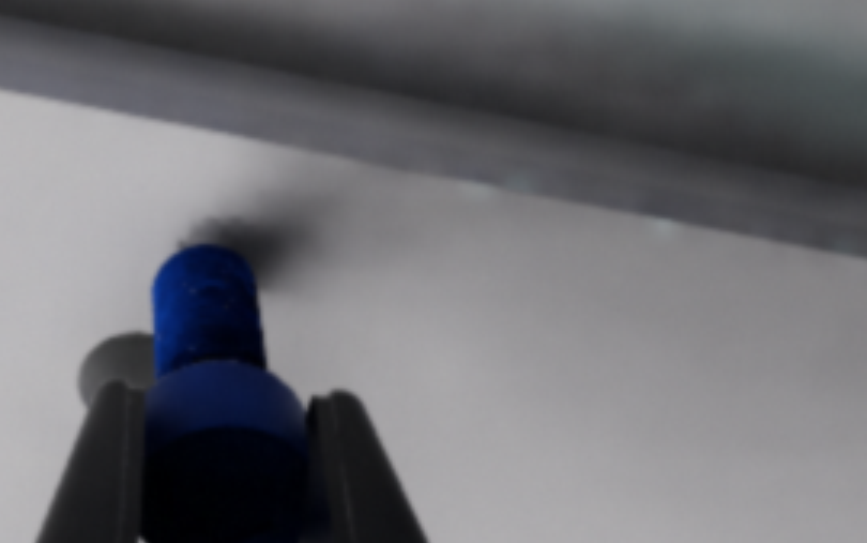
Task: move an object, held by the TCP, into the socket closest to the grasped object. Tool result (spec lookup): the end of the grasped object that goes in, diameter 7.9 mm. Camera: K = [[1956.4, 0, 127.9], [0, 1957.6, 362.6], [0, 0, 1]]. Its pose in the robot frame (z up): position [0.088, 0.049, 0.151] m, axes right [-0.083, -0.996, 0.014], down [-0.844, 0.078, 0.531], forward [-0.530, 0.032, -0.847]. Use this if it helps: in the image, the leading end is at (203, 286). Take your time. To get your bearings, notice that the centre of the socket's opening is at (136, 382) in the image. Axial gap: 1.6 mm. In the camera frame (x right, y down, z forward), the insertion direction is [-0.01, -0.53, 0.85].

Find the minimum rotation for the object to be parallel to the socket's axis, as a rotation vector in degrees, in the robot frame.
[0, 0, 0]
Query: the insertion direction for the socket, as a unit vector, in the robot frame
[0.00, 0.00, -1.00]
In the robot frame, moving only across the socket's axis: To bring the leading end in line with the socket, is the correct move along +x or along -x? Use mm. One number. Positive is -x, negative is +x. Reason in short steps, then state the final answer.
Move right ≈ -5.7 mm, along [-0.02, -1.00, 0.00]
Move to the far side ≈ 9.4 mm, along [-1.00, 0.02, 0.00]
x: -5.7 × -0.02 + 9.4 × -1.0 = -9.3 mm
Answer: 9.3
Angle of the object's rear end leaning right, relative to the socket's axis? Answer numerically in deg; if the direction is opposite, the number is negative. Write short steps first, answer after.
Leading end at (203, 286)
20 mm back along its center line: (217, 435)
If it were straight, that would be at (217, 434)
The difference has a component of 0.2 px right
At about 14.85 px/mm, that's 0.2 / 14.85 = 0.0 mm
Its rear end leans asin(0.0 / 20) = 0° that way
Answer: 0
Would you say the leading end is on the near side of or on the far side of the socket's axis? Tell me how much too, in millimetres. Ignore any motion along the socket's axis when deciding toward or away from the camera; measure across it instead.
near side, 9.4 mm
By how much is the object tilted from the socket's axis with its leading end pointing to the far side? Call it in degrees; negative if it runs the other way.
0
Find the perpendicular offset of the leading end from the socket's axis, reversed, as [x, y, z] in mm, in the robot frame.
[-9.2, 5.9, 0.0]
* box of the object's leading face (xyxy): [151, 240, 256, 330]
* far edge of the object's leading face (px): (205, 330)
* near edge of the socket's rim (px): (132, 333)
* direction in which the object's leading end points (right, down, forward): [-0.02, -0.54, 0.84]
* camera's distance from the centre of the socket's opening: 15.5 cm
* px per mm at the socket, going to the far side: 10.6
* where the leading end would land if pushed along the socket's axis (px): (202, 275)
